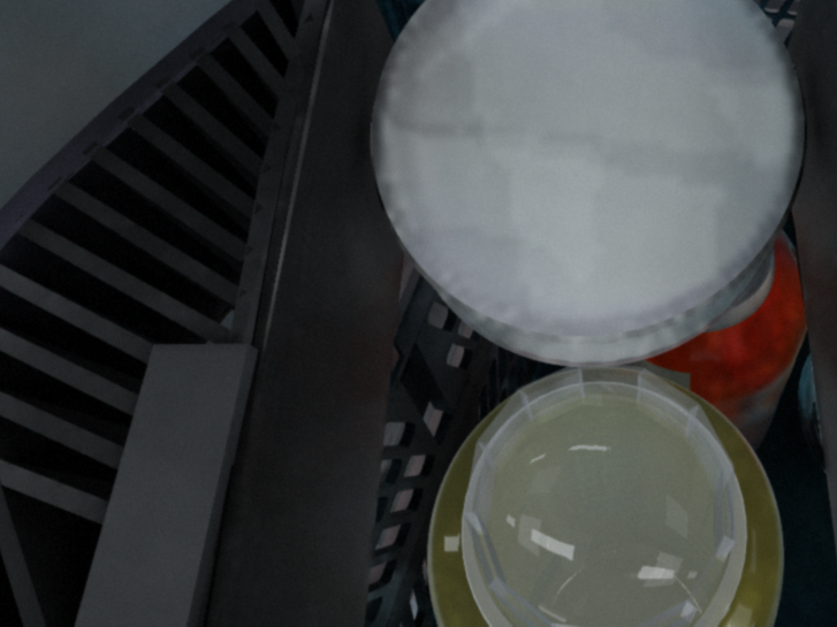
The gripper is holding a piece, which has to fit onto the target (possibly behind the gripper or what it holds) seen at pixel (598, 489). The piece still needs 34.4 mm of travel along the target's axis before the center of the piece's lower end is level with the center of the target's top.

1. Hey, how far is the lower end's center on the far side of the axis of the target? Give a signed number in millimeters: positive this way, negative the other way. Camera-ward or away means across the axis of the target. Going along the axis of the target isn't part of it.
22.7
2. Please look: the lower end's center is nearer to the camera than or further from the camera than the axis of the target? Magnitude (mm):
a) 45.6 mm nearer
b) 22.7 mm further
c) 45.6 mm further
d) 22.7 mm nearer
b
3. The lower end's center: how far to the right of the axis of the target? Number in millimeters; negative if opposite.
2.6
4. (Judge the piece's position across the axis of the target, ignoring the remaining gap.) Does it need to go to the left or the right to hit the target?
left
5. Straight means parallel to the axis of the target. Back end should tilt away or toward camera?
away
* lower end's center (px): (592, 177)
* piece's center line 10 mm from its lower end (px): (588, 139)
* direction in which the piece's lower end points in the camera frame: [0.06, 0.35, 0.94]
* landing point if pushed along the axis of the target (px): (602, 322)
